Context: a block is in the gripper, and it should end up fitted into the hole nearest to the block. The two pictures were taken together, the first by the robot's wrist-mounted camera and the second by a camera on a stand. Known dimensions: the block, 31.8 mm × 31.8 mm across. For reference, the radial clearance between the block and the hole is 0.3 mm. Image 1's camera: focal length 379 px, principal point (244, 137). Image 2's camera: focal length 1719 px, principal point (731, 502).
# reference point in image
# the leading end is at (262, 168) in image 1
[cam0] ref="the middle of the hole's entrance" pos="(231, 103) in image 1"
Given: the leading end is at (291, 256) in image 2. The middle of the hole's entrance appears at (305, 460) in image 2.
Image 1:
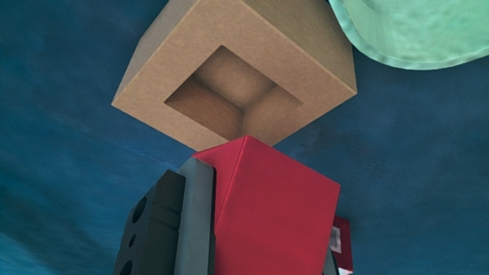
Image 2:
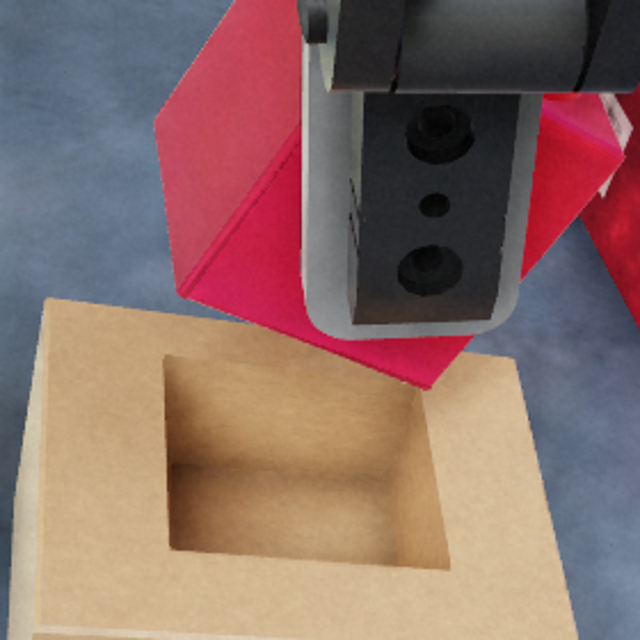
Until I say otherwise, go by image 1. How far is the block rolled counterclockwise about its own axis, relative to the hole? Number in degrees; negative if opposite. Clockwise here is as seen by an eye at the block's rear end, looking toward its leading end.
3

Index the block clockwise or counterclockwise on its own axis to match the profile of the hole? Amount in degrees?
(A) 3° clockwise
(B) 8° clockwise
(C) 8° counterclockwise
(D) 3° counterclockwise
A
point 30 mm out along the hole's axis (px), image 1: (218, 182)
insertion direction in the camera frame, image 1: [0.10, -0.77, 0.63]
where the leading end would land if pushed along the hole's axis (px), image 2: (253, 397)
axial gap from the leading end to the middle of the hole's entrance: 22.6 mm
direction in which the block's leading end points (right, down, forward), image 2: [-0.64, 0.63, 0.44]

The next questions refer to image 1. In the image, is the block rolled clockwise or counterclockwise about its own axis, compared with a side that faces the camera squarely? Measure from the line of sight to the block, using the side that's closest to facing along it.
clockwise
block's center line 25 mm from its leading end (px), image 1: (236, 255)

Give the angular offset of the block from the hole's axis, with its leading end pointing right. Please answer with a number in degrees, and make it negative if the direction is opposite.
10

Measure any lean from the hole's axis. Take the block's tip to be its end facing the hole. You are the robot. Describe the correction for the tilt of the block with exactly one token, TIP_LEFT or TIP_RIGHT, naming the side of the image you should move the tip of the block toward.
TIP_LEFT
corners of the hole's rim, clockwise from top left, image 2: (162, 354), (420, 385), (452, 571), (169, 550)
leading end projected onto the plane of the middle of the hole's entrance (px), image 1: (267, 110)

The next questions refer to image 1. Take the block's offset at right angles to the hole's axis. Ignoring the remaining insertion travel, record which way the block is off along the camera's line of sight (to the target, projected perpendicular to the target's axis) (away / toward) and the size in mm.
Away, 1.4 mm

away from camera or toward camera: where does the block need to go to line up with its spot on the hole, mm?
toward camera, 1.4 mm

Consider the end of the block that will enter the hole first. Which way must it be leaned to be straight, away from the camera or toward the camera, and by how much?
Away from the camera, 17°
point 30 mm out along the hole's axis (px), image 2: (362, 271)

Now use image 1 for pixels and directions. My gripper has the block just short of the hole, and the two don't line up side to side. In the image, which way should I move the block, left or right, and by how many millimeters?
Left, 11.6 mm

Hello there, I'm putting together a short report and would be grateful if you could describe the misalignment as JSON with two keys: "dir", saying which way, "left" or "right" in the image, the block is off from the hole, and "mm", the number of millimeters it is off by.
{"dir": "right", "mm": 11.6}

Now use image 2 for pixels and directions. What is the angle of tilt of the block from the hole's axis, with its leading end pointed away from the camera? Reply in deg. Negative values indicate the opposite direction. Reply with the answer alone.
-6

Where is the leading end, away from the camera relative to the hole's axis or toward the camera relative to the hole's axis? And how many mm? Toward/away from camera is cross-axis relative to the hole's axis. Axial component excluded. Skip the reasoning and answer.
away, 8.7 mm
